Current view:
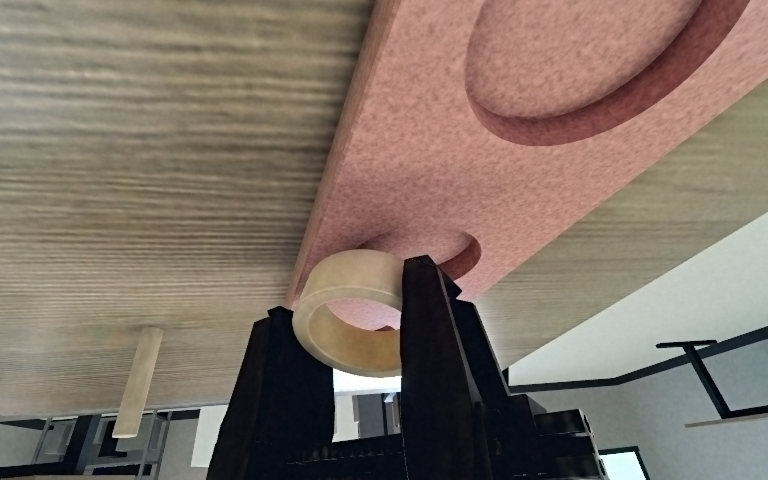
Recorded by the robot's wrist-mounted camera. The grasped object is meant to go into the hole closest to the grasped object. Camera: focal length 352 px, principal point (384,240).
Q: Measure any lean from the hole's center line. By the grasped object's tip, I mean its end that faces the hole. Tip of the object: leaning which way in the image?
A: Right
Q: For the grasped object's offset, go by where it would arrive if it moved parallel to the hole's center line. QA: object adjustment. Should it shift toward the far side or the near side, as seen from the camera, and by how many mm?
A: Far side, 2.6 mm
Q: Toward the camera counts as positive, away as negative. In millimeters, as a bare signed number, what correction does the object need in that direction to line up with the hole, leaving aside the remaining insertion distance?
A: -2.6
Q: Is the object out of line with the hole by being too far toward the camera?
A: Yes
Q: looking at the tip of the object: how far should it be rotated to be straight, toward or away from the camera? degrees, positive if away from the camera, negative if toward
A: -20°
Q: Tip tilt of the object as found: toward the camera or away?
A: As found, the tip is tilted 20° away from the camera.
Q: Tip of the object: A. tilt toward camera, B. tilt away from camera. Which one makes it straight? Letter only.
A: A
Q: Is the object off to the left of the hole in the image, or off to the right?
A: It's off to the left.
